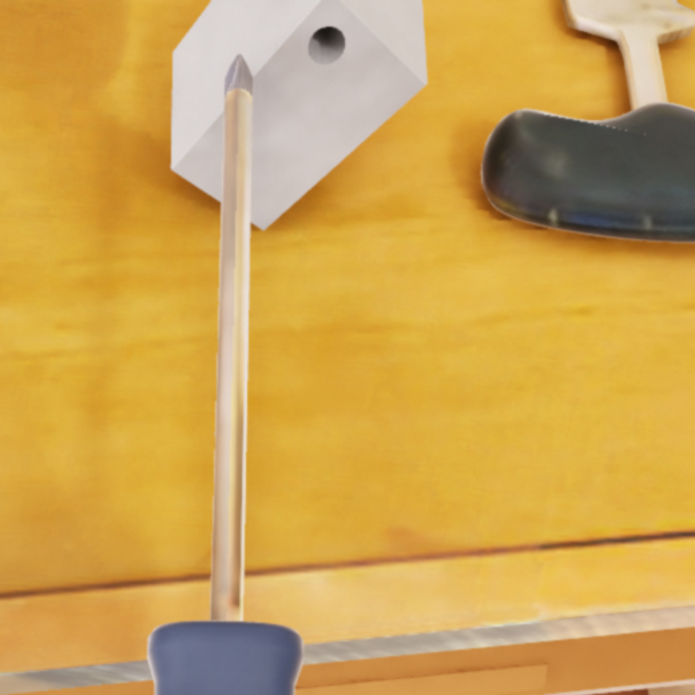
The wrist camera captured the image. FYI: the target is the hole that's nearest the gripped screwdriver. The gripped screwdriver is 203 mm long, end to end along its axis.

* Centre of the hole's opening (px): (326, 46)
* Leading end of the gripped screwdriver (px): (239, 55)
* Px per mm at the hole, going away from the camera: 5.7
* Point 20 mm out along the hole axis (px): (329, 140)
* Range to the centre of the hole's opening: 17.9 cm
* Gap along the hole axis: 2.4 mm
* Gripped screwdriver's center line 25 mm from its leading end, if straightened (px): (239, 174)
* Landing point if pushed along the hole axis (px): (239, 43)

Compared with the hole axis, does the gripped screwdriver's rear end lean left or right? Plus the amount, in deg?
1° left

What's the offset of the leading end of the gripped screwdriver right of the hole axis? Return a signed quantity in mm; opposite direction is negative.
-15.3

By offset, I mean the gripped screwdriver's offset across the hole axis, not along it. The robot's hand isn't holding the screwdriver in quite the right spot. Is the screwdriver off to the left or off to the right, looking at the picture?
It's off to the left.

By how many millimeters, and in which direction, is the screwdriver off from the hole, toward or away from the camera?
1.9 mm toward the camera

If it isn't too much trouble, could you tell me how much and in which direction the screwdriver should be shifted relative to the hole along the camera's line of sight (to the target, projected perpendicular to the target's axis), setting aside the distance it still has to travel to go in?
1.9 mm away from the camera
